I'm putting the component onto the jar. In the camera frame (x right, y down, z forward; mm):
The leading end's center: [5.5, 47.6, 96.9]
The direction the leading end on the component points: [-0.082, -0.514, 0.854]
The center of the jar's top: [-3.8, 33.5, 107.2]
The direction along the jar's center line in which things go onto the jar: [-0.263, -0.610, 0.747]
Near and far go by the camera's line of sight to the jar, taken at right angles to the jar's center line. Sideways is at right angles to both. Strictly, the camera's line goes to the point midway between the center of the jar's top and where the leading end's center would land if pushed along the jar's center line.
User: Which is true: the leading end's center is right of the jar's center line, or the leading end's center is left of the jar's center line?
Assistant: right

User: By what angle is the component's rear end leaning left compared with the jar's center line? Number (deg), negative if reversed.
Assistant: 9

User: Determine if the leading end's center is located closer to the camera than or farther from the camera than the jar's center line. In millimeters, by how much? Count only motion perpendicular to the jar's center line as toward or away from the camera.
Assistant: 5.1 mm farther

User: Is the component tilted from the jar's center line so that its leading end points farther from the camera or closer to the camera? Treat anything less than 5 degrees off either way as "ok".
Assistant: farther
